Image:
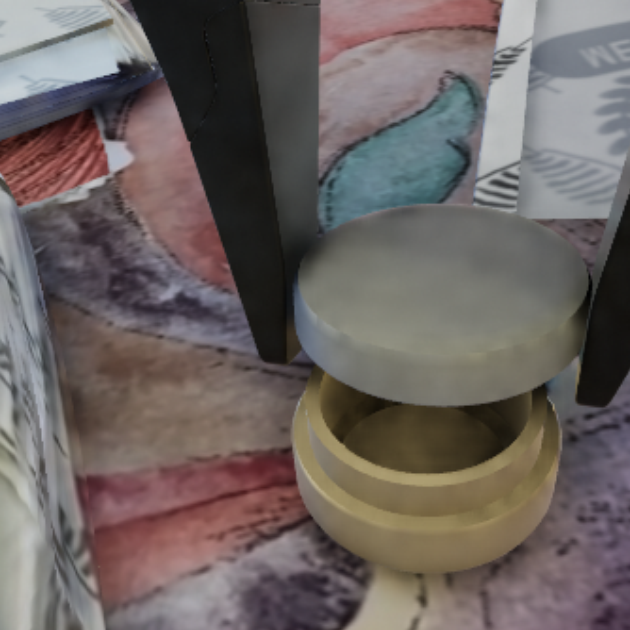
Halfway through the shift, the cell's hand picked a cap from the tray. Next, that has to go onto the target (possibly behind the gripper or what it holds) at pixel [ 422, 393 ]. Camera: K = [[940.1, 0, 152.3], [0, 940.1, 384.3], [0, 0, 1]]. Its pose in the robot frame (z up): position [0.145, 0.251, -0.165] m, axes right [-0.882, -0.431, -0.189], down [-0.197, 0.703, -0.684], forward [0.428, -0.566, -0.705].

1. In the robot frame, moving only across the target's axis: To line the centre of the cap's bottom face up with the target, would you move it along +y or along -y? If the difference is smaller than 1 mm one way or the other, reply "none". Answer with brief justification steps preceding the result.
Move right ≈ -1.4 mm, along [-0.97, -0.24, 0.00]
Move to the far side ≈ -6.5 mm, along [0.24, -0.97, 0.00]
y: -1.4 × -0.24 + -6.5 × -0.97 = 6.6 mm
=> +y
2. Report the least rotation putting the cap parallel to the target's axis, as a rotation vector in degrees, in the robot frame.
[-8, 0, 0]
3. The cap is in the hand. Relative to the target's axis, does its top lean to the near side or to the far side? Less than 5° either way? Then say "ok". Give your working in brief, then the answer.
Leading end at (434,319)
10 mm back along its center line: (438,259)
If it were straight, that would be at (436,264)
The difference has a component of 6.5 px to the far side
At about 4.76 px/mm, that's 6.5 / 4.76 = 1.4 mm
Its top leans asin(1.4 / 10) = 8° that way, so its leading end points to the near side
=> Far side
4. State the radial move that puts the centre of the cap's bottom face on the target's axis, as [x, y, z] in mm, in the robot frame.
[-0.2, 6.6, 0.0]
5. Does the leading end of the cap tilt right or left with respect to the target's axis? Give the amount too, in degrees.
Left, 1°
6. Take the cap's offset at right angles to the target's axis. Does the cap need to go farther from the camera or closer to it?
Closer to the camera, by 6.5 mm.
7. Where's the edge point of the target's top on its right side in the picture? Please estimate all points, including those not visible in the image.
(548,396)
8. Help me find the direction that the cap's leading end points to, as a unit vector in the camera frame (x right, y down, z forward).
[0.13, 0.78, 0.62]
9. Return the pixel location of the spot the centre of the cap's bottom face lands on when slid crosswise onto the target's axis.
(423,351)
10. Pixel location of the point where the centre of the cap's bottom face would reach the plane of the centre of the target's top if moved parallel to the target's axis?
(433,361)
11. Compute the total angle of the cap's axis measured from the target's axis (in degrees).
8°
